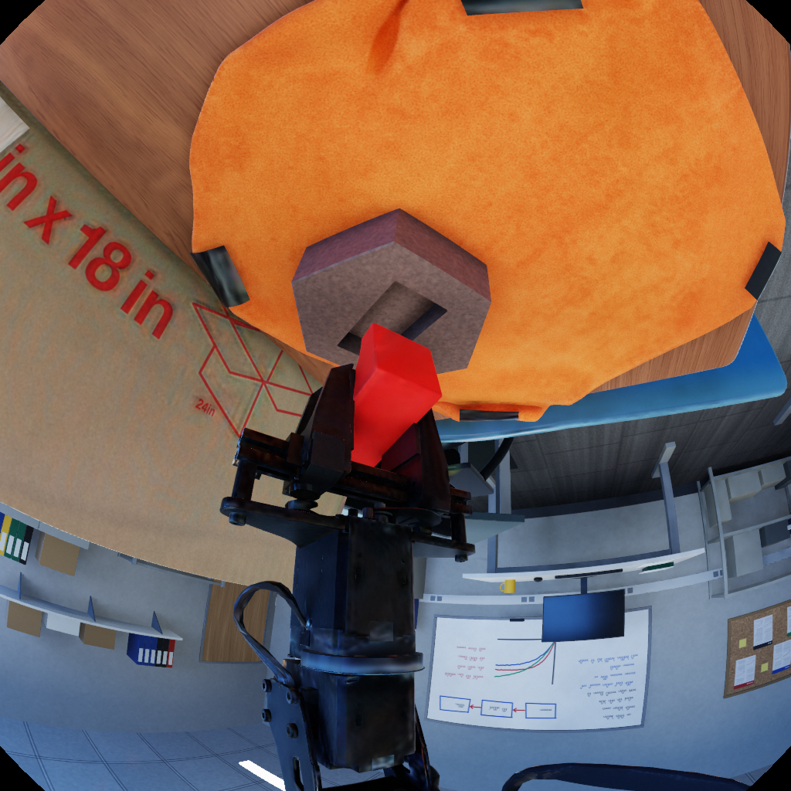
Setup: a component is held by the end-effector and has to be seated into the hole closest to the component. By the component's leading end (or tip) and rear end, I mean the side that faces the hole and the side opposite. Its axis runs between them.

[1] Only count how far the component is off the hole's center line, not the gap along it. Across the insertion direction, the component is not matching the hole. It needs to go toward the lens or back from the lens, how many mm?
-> Toward the lens, 2 mm.
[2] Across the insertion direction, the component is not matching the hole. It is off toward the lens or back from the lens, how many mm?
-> Back from the lens, 2 mm.
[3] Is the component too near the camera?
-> No
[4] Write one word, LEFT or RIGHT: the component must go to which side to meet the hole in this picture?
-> RIGHT
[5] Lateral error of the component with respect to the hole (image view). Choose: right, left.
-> Left
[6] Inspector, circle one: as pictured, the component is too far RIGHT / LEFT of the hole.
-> Left
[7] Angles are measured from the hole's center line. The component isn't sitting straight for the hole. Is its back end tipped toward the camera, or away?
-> Toward
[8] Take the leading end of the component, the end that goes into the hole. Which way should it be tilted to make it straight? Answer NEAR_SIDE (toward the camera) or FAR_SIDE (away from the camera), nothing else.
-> NEAR_SIDE
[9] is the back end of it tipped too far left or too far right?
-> right
